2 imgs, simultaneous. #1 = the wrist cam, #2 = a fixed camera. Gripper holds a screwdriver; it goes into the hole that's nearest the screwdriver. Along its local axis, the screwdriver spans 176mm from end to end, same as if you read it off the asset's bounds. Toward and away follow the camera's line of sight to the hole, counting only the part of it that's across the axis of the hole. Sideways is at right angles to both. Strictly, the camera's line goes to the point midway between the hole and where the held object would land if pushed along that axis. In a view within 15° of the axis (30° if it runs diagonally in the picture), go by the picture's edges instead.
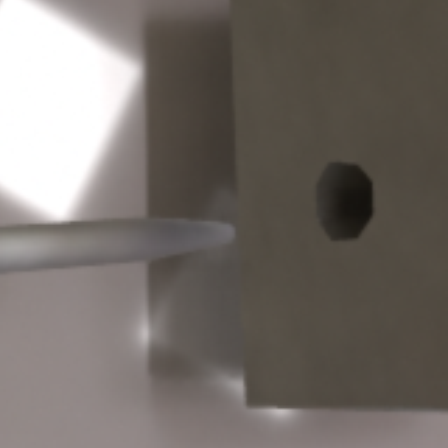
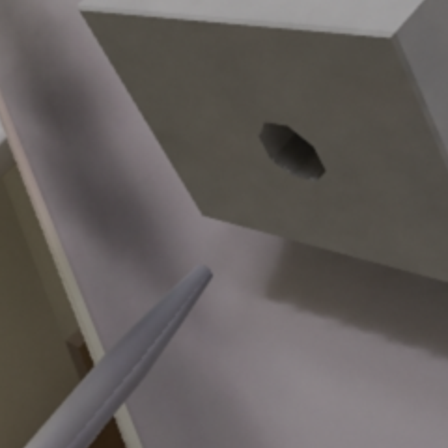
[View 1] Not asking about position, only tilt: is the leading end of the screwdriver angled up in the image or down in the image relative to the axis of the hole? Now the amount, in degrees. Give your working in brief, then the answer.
Leading end at [229, 232]
30 mm back along its center line: [66, 245]
If it were straight, that would be at [63, 232]
The difference has a component of 12.7 px down in the image
At about 7.68 px/mm, that's 12.7 / 7.68 = 1.7 mm
Its back end leans asin(1.7 / 30) = 3° that way, so its leading end points up in the image
=> up, 3°
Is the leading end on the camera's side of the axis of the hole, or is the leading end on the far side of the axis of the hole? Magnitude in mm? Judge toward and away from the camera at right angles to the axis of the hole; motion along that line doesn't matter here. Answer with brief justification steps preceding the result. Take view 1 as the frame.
View 1: leading end at [229, 232], hole at [342, 200]
View 2: leading end at [206, 269], hole at [291, 153]
Let g be the gap along the axis, d the offset away from view 1's camera, and s the offset downward in view 1
s ≈ 4.7 mm
In view 1 it looks 15.5 mm out along the axis: 0.68 g + 0.74 d - 0.01 s = 15.5
In view 2 it looks 1.8 mm across the axis (right is positive): 0.74 d + 0.68 s = 1.8
Solving: g = 24.9 mm, d = -1.9 mm
=> camera's side, 1.9 mm
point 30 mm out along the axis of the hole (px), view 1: [194, 198]
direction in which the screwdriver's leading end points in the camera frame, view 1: [0.77, -0.05, 0.63]
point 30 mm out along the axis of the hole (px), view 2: [166, 295]
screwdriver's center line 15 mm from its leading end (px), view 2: [139, 350]
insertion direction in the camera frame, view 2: [0.60, -0.64, 0.48]
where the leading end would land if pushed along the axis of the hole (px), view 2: [310, 150]
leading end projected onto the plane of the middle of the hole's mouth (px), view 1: [351, 232]
